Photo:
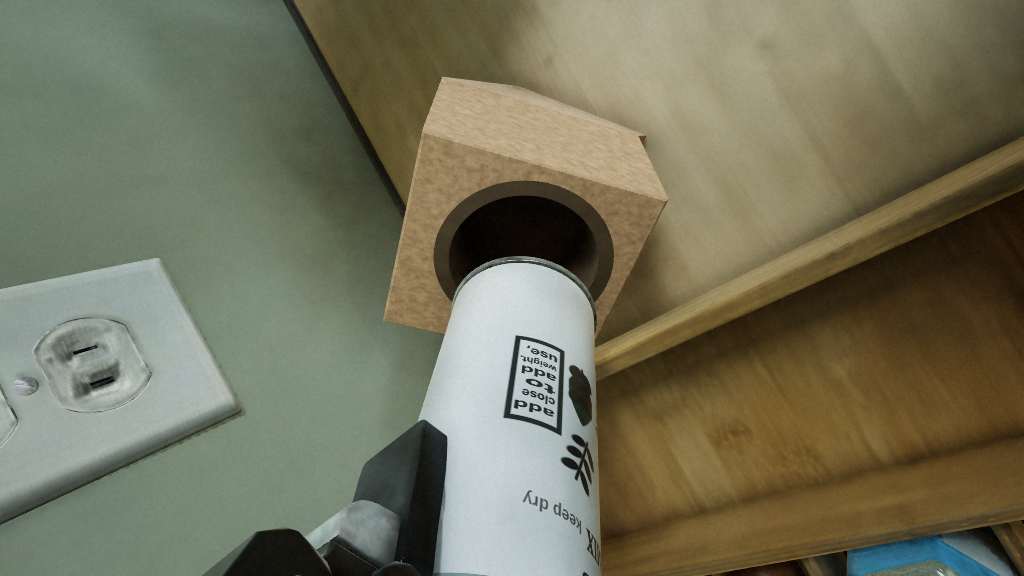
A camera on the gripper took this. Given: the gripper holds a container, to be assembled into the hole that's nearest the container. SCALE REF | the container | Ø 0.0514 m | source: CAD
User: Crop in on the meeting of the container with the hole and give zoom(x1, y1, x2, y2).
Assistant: zoom(190, 26, 740, 576)
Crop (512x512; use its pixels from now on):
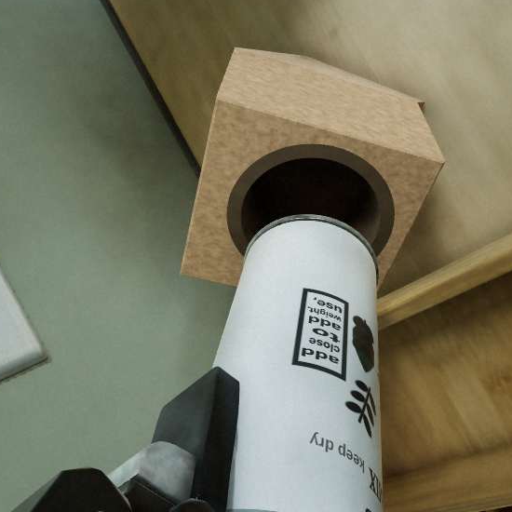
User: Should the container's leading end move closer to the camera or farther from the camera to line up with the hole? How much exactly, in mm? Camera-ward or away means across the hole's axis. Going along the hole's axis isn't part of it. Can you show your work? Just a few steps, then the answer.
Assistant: Leading end at (310,271), hole at (310,220)
Gap along the axis ≈ 23.5 mm
Pushed straight in, it lands at (309,235)
Its miss has a component of 14.9 px farther from the camera
Scale that way ≈ 2.0 px/mm
Offset = 14.9 / 2.0 = 7.4 mm
=> closer, 7.4 mm
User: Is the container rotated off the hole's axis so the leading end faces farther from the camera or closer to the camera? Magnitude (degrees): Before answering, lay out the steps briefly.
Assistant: Leading end at (310,271)
50 mm back along its center line: (296,372)
If it were straight, that would be at (312,375)
The difference has a component of 2.5 px closer to the camera
At about 2.18 px/mm, that's 2.5 / 2.18 = 1.1 mm
Its rear end leans asin(1.1 / 50) = 1° that way, so its leading end points farther from the camera
=> farther, 1°
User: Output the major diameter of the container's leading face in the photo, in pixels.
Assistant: 135 px
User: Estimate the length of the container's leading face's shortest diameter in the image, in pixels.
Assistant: 106 px
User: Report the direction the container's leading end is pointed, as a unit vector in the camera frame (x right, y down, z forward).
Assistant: [0.10, -0.57, 0.82]
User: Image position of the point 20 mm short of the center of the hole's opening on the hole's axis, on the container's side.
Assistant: (311,250)
